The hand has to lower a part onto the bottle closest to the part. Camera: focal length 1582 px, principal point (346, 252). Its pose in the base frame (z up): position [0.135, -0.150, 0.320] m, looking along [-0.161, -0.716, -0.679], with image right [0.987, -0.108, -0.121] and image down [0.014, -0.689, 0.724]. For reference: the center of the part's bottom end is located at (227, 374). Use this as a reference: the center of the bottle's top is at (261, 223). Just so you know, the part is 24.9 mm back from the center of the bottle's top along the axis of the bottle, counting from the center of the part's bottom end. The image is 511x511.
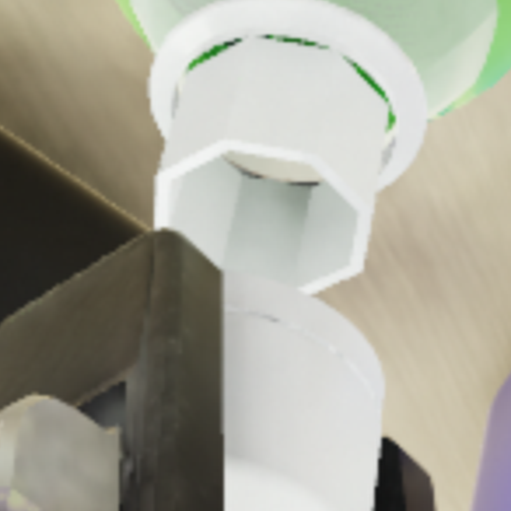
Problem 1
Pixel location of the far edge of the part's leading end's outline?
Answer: (207, 463)
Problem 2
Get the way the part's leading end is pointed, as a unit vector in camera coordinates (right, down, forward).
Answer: [0.10, -0.72, 0.69]
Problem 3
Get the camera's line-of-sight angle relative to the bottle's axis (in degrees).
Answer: 47 degrees
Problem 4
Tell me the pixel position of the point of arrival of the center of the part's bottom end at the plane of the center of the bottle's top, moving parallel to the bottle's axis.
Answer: (268, 190)
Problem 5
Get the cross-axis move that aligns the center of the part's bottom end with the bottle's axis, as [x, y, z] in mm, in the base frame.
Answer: [-1.5, -5.0, 0.0]
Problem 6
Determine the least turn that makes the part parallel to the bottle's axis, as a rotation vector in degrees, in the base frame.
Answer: [0, -1, 0]
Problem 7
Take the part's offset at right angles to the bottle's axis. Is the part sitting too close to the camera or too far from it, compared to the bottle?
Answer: Too close
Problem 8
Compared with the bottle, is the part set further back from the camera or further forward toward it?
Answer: Further forward
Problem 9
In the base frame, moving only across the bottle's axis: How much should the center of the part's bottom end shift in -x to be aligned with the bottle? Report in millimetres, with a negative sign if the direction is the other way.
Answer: 1.5
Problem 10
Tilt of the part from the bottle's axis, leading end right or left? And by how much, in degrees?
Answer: left, 1 degree
